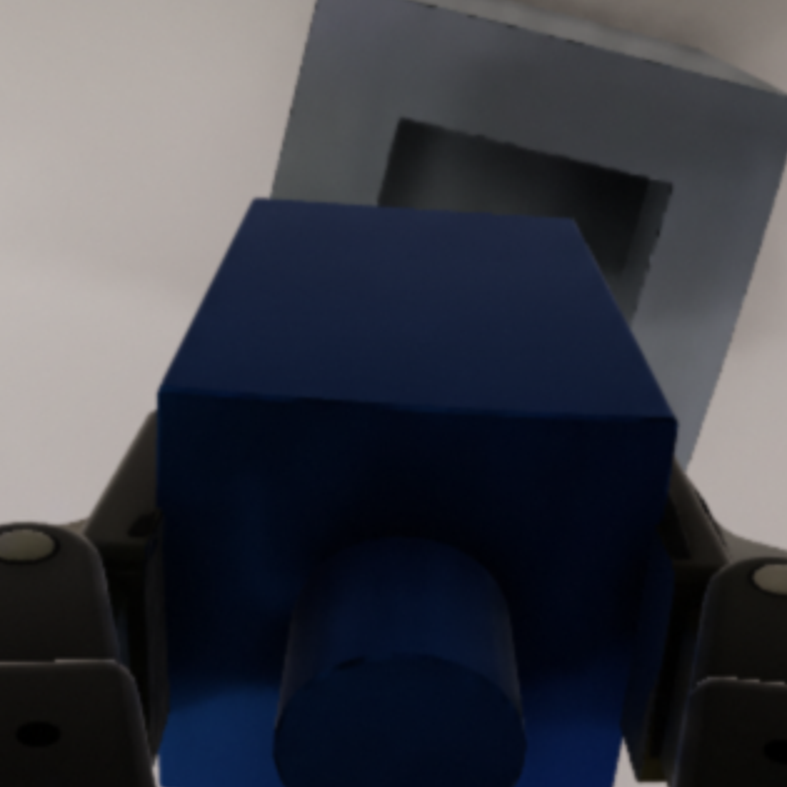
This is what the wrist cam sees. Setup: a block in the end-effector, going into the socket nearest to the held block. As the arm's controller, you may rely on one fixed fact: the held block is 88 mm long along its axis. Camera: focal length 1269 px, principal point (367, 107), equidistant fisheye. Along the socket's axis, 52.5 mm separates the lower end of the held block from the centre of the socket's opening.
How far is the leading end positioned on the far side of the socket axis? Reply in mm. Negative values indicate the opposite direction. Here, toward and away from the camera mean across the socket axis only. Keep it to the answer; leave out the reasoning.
-7.4
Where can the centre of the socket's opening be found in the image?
(501, 284)
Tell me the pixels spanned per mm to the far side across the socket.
5.2
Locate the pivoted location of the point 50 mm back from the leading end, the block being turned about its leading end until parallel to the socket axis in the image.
(402, 527)
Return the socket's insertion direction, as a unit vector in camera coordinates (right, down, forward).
[0.03, -0.16, 0.99]
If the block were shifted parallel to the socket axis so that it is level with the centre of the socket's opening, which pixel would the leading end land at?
(402, 258)
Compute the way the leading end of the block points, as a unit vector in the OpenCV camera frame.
[0.03, -0.16, 0.99]
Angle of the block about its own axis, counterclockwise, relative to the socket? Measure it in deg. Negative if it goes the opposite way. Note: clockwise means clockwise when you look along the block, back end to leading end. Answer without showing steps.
10
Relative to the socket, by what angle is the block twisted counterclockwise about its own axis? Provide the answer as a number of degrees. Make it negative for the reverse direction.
10
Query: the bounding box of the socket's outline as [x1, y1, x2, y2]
[332, 116, 673, 438]
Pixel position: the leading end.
(402, 360)
